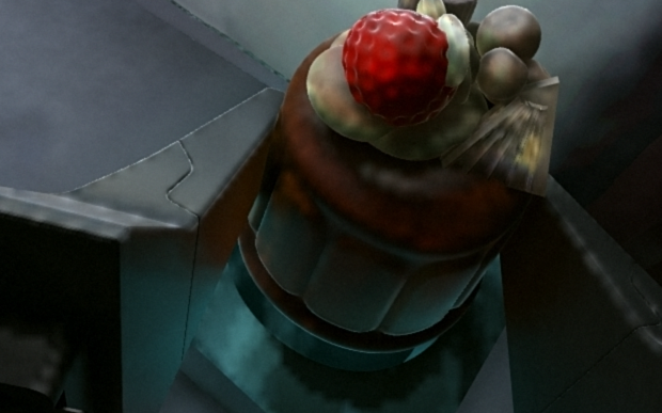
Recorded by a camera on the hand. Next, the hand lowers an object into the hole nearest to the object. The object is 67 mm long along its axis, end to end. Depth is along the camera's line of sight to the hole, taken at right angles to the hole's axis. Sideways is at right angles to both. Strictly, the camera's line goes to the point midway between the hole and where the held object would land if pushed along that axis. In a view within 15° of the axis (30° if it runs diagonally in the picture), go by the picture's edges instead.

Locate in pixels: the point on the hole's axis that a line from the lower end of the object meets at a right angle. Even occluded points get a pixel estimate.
(362, 232)
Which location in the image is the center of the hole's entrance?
(352, 246)
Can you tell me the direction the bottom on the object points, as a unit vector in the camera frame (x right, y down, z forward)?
[-0.24, 0.55, 0.80]
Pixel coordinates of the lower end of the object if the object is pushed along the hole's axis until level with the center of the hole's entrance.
(356, 245)
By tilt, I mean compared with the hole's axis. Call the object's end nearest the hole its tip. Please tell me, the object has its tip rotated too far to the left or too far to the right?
Too far to the right.
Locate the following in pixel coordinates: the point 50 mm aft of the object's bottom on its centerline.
(437, 92)
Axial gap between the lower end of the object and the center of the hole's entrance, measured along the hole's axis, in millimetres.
8 mm
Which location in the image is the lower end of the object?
(365, 231)
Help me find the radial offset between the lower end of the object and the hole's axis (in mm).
1 mm
